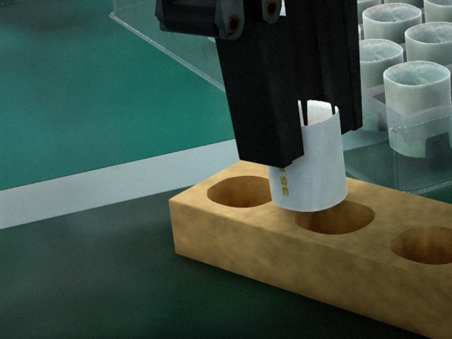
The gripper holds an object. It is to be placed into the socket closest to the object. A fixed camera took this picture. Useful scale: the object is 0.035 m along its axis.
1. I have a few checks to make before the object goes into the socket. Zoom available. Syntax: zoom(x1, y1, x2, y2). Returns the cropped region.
zoom(170, 50, 420, 300)
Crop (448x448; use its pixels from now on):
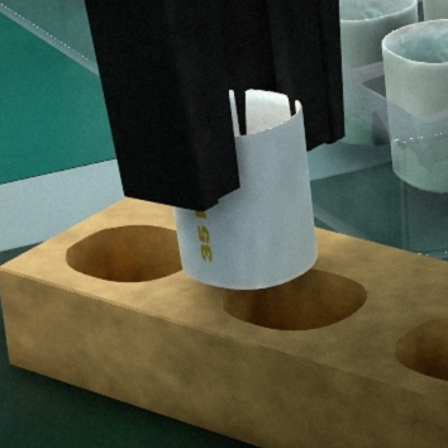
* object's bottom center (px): (248, 265)
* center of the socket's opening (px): (293, 298)
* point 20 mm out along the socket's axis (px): (285, 213)
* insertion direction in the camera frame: [0.11, 0.91, 0.40]
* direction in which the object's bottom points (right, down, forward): [0.14, 0.92, 0.37]
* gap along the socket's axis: 0.70 cm
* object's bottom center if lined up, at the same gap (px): (290, 268)
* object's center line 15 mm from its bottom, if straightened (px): (242, 202)

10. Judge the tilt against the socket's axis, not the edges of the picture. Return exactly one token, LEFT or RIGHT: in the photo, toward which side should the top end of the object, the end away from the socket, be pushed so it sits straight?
RIGHT

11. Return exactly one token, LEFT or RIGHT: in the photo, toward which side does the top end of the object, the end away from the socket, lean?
LEFT

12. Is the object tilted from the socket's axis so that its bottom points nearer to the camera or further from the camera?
nearer

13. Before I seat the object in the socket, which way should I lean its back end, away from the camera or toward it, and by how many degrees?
Toward the camera, by 2 degrees.

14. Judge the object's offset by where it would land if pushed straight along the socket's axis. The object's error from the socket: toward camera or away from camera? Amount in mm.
Away from camera, 3.6 mm.

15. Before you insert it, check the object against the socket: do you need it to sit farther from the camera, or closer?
Closer
